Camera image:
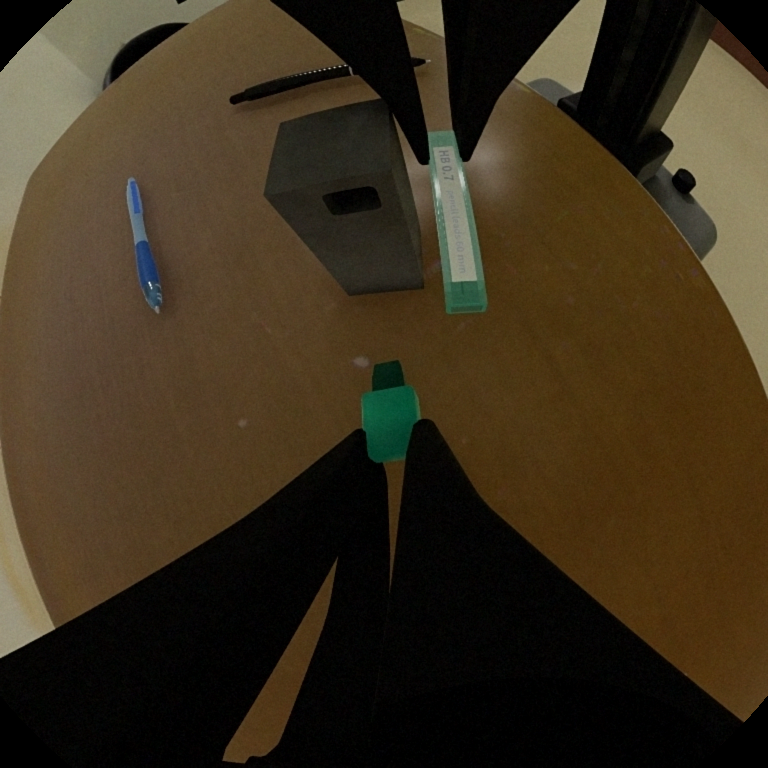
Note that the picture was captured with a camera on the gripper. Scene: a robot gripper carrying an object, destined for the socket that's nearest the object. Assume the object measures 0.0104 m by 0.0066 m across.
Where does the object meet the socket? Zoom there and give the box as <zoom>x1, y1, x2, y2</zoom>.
<zoom>140, 110, 570, 540</zoom>
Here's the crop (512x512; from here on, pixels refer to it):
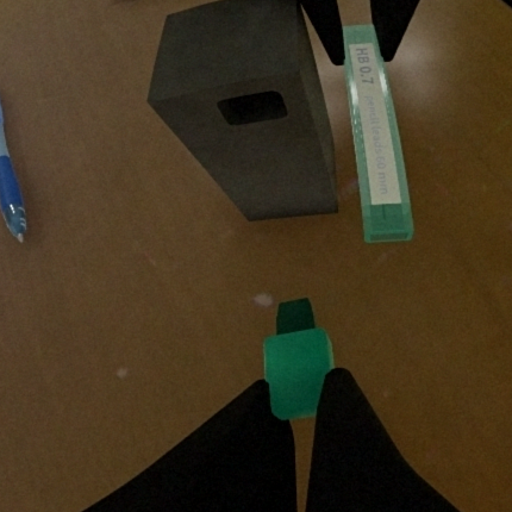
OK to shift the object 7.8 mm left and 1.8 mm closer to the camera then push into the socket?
Not yet. Swing the object's back end 2° left and 19° farther from the camera, pivoting on its leading end. Turn it 3° clockwise, as seen from its back end. Then make that move, and push it straight in.
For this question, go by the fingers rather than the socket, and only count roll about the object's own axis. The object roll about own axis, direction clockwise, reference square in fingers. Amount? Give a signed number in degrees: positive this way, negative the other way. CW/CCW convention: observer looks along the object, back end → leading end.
-2
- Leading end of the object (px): (294, 303)
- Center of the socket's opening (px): (252, 109)
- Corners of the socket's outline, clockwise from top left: (214, 101), (279, 89), (289, 117), (229, 126)
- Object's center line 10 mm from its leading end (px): (299, 357)
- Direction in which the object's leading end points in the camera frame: [-0.07, -0.89, 0.44]
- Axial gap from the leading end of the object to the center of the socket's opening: 39.6 mm
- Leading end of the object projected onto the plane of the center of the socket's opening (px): (291, 114)
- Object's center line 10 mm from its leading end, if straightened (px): (295, 361)
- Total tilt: 19°
